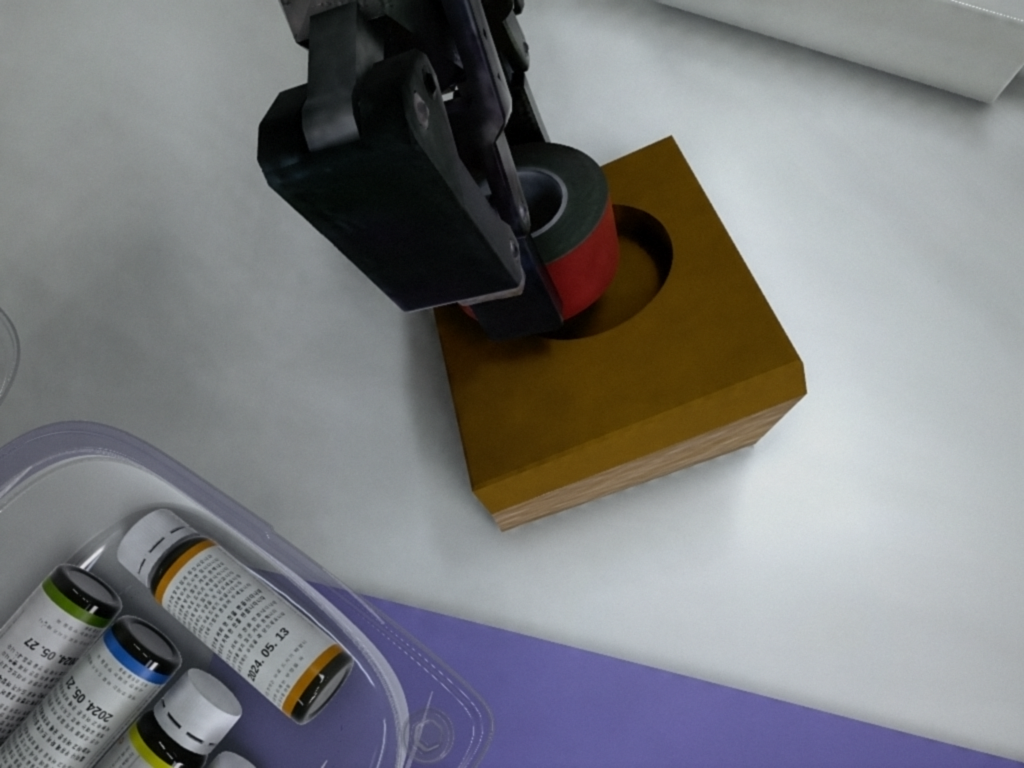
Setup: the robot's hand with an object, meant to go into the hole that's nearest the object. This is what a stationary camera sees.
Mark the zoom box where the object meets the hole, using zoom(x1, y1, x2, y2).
zoom(350, 70, 830, 550)
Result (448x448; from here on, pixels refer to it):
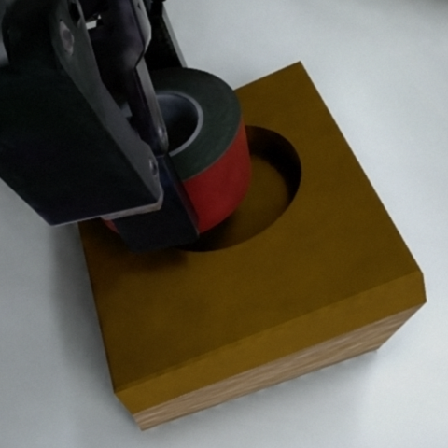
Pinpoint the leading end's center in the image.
[171, 181]
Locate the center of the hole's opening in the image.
[218, 185]
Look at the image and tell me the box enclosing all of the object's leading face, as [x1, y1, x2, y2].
[93, 124, 251, 243]
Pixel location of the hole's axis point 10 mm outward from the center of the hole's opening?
[209, 164]
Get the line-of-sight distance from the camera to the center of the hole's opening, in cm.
25.5 cm
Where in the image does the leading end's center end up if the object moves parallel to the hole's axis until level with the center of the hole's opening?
[176, 192]
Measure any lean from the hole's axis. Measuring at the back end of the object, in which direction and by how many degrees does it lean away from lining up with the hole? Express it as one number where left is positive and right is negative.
-7°
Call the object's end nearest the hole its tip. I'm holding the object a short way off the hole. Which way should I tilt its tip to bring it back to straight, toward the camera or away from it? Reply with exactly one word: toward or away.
toward
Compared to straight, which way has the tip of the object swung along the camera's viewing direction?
Away from the camera
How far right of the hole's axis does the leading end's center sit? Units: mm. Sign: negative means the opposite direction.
-13.3
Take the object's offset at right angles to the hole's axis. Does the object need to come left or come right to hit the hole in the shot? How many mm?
Right, 13.3 mm
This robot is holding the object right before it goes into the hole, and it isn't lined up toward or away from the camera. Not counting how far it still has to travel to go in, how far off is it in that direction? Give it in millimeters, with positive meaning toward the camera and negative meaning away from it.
-5.3 mm
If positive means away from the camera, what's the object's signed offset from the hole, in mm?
+5.3 mm
